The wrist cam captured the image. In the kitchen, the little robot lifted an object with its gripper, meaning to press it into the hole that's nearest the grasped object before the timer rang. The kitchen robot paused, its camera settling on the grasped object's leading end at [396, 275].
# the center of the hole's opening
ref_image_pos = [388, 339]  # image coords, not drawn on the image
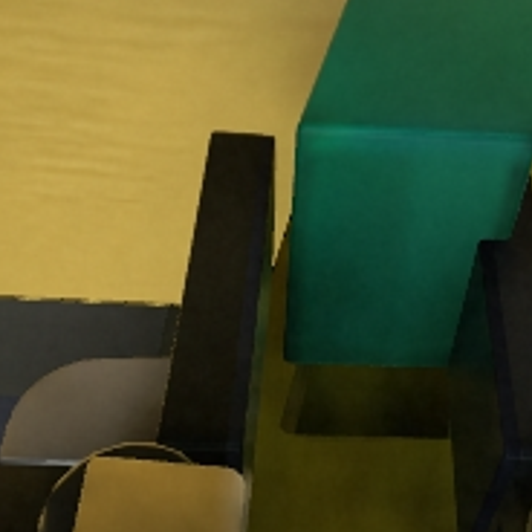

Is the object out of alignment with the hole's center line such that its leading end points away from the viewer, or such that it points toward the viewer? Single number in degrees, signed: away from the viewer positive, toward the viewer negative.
-3
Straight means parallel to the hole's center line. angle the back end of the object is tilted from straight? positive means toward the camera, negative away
-3°
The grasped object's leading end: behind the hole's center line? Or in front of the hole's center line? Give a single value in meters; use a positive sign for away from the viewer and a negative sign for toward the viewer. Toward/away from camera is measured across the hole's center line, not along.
-0.0026
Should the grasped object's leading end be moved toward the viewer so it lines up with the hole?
no
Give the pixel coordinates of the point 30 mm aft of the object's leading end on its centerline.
[424, 73]
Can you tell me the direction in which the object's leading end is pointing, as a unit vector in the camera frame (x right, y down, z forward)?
[-0.10, 0.72, 0.69]
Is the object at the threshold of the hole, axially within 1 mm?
no
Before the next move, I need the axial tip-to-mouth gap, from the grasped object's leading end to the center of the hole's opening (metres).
0.0166 m
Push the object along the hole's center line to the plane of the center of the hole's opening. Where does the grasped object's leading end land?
[384, 353]
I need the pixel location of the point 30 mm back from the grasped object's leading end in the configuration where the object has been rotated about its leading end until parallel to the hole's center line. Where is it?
[427, 81]
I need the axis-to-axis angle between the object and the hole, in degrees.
3°
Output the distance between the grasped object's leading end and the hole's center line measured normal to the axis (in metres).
0.0026 m
